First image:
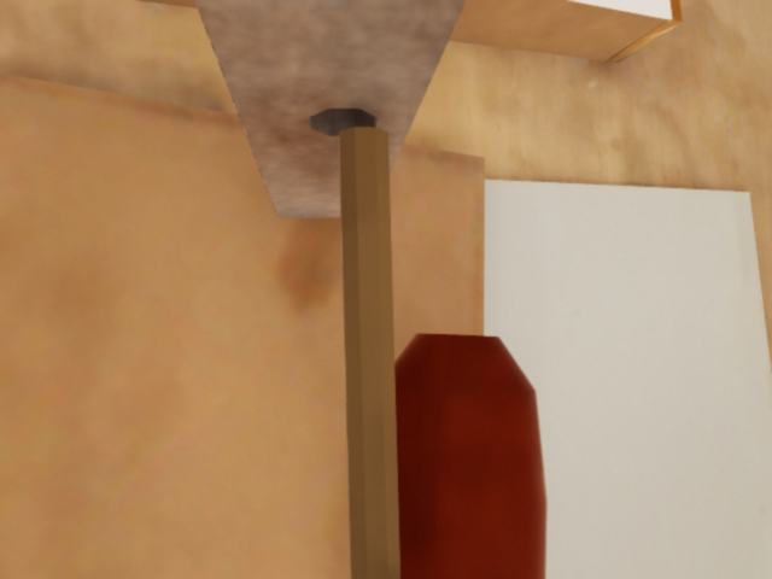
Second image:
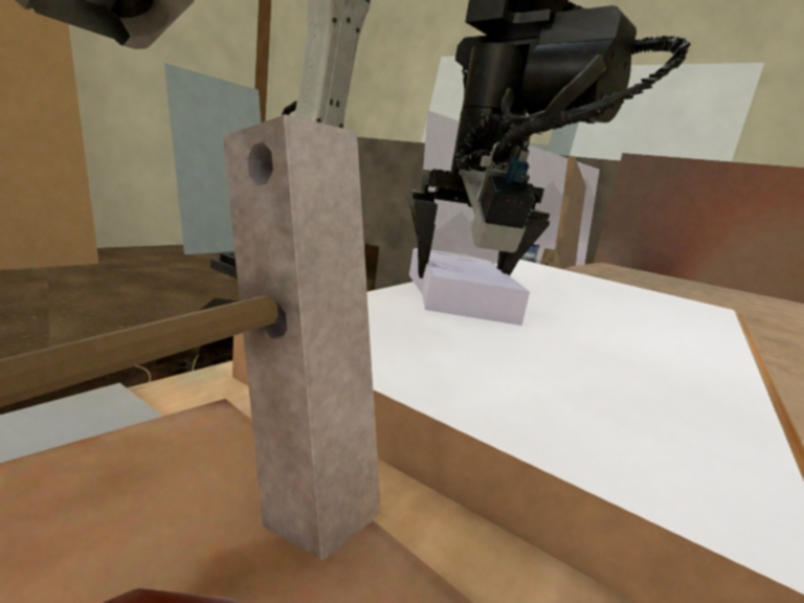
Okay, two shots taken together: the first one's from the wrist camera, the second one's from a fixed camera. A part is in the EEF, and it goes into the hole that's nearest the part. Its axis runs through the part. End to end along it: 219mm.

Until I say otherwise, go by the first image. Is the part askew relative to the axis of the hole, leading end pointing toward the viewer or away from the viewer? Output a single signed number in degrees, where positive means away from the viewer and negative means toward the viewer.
-5

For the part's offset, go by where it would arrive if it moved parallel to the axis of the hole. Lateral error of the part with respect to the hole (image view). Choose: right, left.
Right

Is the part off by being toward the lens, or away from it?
Toward the lens, 4.1 mm.
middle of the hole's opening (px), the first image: (343, 123)
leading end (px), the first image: (363, 134)
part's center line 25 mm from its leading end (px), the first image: (366, 276)
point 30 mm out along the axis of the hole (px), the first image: (348, 285)
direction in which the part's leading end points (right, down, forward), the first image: [-0.03, -1.00, 0.00]
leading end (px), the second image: (268, 309)
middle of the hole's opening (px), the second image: (274, 320)
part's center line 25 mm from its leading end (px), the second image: (188, 331)
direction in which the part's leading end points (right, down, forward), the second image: [0.60, -0.21, 0.77]
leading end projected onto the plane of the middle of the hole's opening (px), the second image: (279, 307)
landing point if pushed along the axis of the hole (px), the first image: (362, 113)
